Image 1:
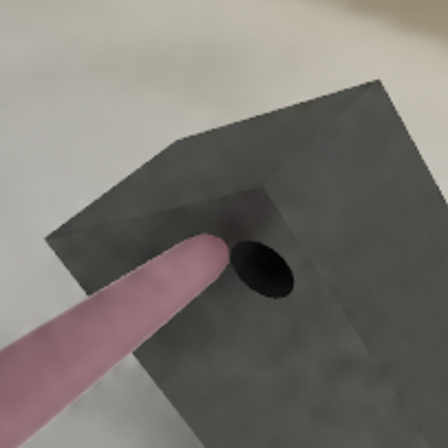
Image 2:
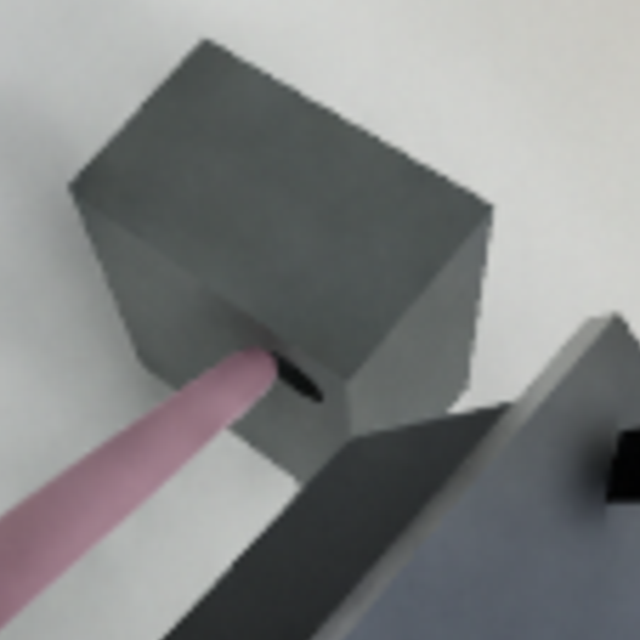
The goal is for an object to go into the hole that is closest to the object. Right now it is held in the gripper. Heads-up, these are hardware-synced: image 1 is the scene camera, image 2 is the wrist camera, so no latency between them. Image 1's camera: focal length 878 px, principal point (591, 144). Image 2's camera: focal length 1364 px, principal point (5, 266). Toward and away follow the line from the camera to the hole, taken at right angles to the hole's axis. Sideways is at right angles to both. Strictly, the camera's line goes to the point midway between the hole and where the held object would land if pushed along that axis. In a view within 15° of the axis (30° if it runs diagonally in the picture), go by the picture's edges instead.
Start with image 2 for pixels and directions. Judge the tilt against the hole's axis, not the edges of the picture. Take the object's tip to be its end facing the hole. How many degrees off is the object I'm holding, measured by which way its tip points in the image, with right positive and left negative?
10.7°

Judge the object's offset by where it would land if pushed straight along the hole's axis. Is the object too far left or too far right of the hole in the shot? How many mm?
Left, 3.5 mm

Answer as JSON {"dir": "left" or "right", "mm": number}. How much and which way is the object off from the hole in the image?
{"dir": "left", "mm": 3.5}

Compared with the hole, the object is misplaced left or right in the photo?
Left

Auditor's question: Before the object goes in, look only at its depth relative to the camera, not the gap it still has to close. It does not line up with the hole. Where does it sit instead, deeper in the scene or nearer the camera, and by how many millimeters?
Nearer the camera, 4.2 mm
